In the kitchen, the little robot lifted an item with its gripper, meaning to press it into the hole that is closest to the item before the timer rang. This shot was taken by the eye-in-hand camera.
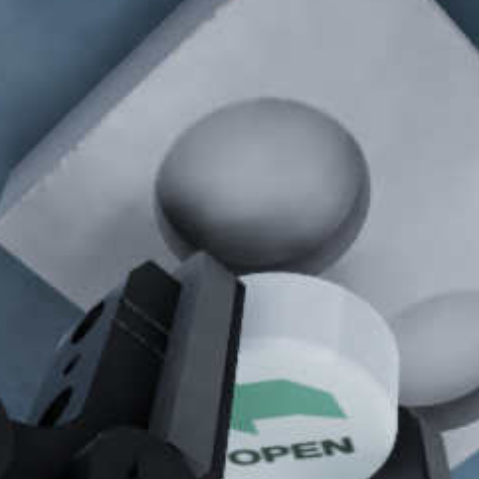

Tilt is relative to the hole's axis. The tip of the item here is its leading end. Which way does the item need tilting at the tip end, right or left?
Left

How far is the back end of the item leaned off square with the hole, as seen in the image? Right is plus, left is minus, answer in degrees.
-13°

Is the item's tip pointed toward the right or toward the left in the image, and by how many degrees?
Toward the right, 13°

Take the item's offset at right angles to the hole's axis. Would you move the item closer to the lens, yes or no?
Yes

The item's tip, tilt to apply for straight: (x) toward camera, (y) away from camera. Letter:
y

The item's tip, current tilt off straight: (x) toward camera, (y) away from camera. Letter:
x

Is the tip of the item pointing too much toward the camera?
Yes
